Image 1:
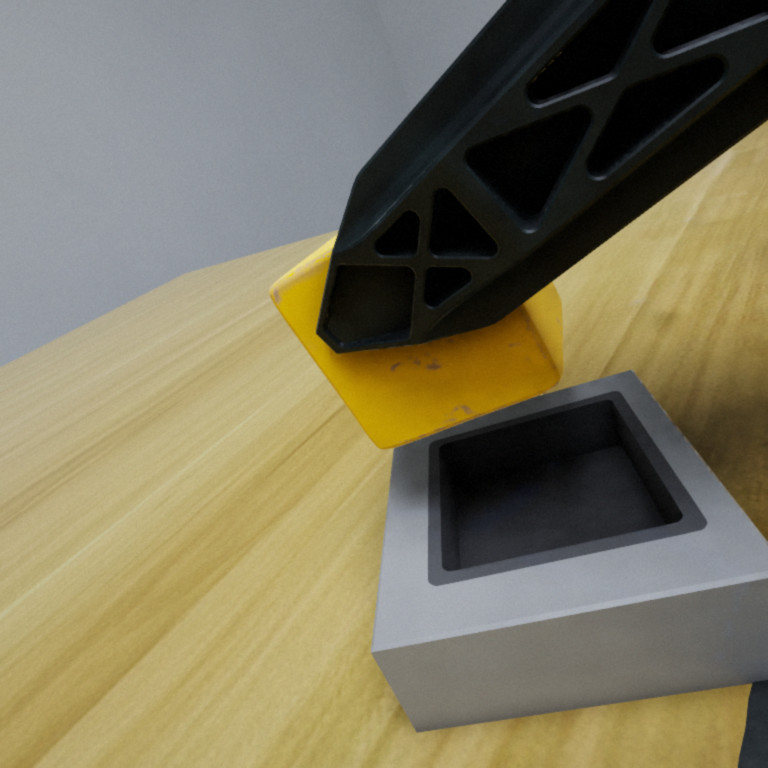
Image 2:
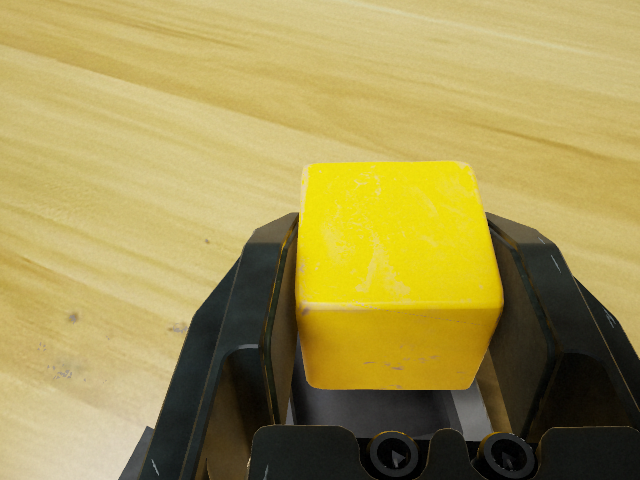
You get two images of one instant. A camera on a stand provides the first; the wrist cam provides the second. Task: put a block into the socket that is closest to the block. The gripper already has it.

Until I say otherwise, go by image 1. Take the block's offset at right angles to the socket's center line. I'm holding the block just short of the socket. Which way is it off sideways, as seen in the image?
Left.

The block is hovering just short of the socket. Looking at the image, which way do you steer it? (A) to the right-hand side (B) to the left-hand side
A

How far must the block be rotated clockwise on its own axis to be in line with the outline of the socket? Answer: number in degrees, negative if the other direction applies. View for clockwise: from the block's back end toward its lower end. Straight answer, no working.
-11

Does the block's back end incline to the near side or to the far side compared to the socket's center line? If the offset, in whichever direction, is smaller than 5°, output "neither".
neither

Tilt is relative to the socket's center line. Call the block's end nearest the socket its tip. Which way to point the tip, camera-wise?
Away from the camera.

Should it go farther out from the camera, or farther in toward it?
Farther in toward the camera, 8.2 mm.
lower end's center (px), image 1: [476, 375]
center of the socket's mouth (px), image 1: [536, 475]
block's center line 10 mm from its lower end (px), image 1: [454, 337]
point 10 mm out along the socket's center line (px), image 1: [525, 438]
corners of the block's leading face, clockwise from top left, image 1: [419, 366], [563, 302], [567, 388], [377, 457]
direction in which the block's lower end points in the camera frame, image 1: [0.53, 0.79, 0.30]
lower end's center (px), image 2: [383, 320]
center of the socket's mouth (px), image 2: [358, 368]
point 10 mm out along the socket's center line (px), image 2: [359, 360]
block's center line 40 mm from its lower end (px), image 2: [392, 224]
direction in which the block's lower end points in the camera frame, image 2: [0.05, 0.63, 0.78]
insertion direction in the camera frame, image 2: [0.06, 0.46, 0.89]
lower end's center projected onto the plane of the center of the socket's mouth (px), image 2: [379, 345]
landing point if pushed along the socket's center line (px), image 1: [506, 460]

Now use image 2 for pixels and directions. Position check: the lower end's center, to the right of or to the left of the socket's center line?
right

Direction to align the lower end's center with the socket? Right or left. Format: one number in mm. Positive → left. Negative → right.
6.7
